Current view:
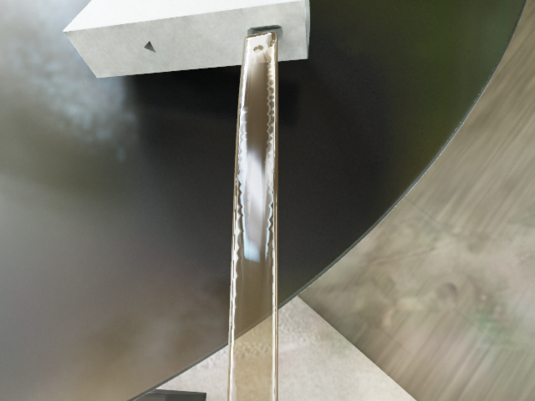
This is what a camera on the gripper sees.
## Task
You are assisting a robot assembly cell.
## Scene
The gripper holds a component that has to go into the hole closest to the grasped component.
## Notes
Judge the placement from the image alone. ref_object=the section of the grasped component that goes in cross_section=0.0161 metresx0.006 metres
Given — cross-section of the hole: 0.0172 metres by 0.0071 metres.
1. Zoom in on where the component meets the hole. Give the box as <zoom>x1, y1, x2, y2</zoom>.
<zoom>200, 10, 310, 120</zoom>
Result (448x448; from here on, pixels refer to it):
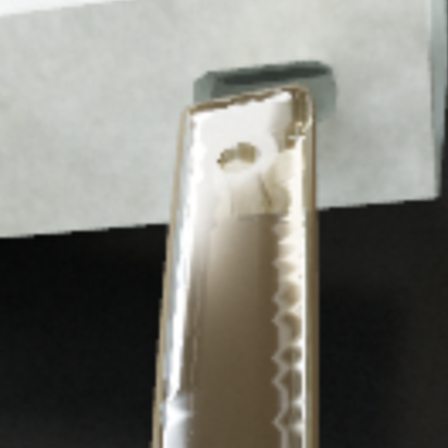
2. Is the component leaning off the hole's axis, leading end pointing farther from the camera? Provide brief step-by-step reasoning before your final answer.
If it were straight, the component would be seen about 29° from end-on
It's seen about 32° from end-on
Its back end leans 32 - 29 = 3° farther from the camera, so its leading end points closer to the camera
Answer: No
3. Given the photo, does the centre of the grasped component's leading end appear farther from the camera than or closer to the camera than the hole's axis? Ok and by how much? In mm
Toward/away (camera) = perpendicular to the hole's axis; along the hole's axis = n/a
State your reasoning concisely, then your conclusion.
Leading end at [247, 109], hole at [265, 97]
Gap along the axis ≈ 1.9 mm
Pushed straight in, it lands at [249, 100]
Its miss has a component of 7.6 px farther from the camera
Scale that way ≈ 8.65 px/mm
Offset = 7.6 / 8.65 = 0.9 mm
Answer: Farther, 0.9 mm
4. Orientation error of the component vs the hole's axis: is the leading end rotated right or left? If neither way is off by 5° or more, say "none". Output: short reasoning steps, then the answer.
Leading end at [247, 109]
50 mm back along its center line: [238, 426]
If it were straight, that would be at [180, 395]
The difference has a component of 64.2 px right
At about 10.69 px/mm, that's 64.2 / 10.69 = 6.0 mm
Its back end leans asin(6.0 / 50) = 7° that way, so its leading end points left
Answer: Left
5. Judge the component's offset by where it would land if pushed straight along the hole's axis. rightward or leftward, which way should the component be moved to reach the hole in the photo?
rightward
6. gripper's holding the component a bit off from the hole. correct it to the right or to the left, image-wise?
to the right
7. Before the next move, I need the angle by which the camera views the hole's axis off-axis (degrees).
28°
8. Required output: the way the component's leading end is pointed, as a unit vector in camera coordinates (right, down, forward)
[0.01, -0.88, 0.47]
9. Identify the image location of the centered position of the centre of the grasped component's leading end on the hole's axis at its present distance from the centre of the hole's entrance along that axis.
[263, 106]
